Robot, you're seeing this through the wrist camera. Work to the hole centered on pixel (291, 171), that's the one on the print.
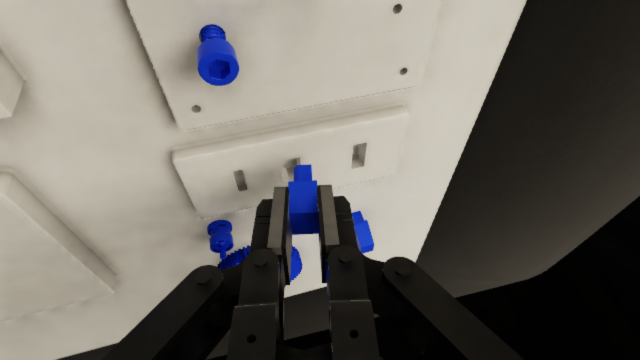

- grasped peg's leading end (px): (303, 174)
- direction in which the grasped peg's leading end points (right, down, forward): [-0.04, -0.84, 0.54]
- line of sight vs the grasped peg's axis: 57 deg
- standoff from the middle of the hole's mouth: 0.0170 m
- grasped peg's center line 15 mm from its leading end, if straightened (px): (311, 200)
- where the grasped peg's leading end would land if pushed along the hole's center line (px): (295, 149)

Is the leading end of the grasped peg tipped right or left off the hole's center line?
right

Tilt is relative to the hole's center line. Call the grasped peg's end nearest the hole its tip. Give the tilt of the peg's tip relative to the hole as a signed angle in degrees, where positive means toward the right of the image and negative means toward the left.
+14°

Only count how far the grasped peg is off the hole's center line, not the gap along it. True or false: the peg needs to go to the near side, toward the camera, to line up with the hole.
False

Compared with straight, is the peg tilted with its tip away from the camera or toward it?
It's tilted with its tip toward the camera.

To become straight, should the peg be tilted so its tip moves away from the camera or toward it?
It should be tilted so its tip moves away from the camera.
